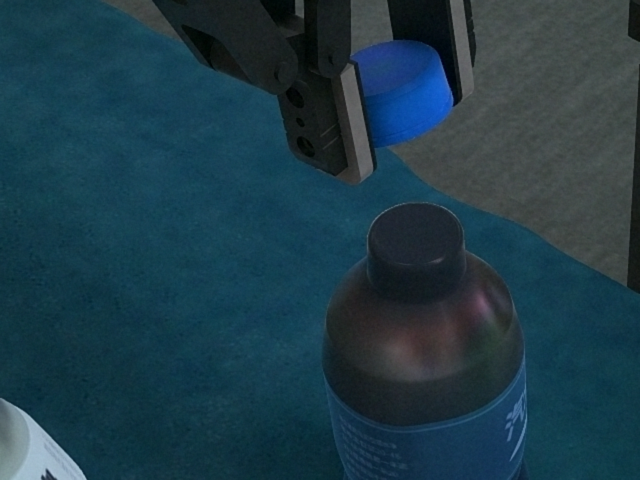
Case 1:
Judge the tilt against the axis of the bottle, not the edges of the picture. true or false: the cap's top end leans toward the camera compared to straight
false
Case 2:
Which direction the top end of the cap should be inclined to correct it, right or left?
It should be inclined to the right.
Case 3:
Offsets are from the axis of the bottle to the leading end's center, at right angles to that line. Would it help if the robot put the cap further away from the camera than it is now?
No
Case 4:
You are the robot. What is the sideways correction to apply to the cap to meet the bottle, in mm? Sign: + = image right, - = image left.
+4.6 mm
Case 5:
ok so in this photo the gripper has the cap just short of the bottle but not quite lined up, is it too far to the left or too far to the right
too far to the left
